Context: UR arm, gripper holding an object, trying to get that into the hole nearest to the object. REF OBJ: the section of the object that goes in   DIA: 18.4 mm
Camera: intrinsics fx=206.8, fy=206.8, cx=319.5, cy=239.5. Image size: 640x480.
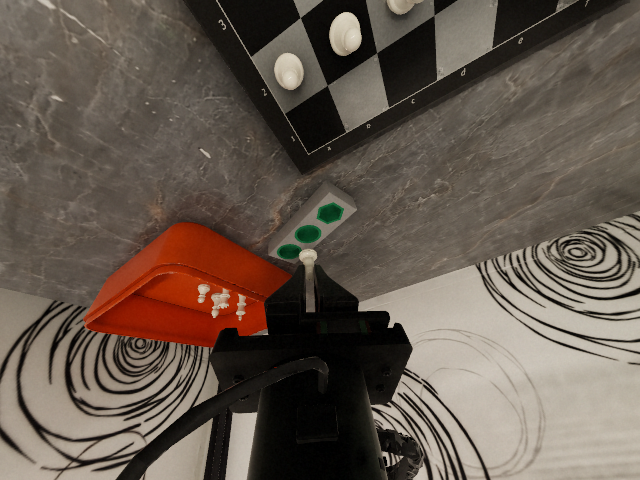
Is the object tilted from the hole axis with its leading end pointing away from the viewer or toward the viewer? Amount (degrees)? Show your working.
If it were straight, the object would be seen about 53° from end-on
It's seen about 55° from end-on
Its tail end leans 55 - 53 = 2° away from the viewer, so its leading end points toward the viewer
Answer: Toward, 2 deg
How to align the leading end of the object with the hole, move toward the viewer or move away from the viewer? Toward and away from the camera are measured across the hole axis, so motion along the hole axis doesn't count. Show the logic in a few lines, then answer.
Leading end at (307, 253), hole at (308, 234)
Gap along the axis ≈ 21.5 mm
Pushed straight in, it lands at (306, 237)
Its miss has a component of 3.1 px away from the viewer
Scale that way ≈ 0.6 px/mm
Offset = 3.1 / 0.6 = 5.2 mm
Answer: Toward
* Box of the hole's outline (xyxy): [297, 226, 318, 241]
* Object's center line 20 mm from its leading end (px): (309, 270)
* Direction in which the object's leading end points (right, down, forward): [-0.11, -0.77, 0.63]
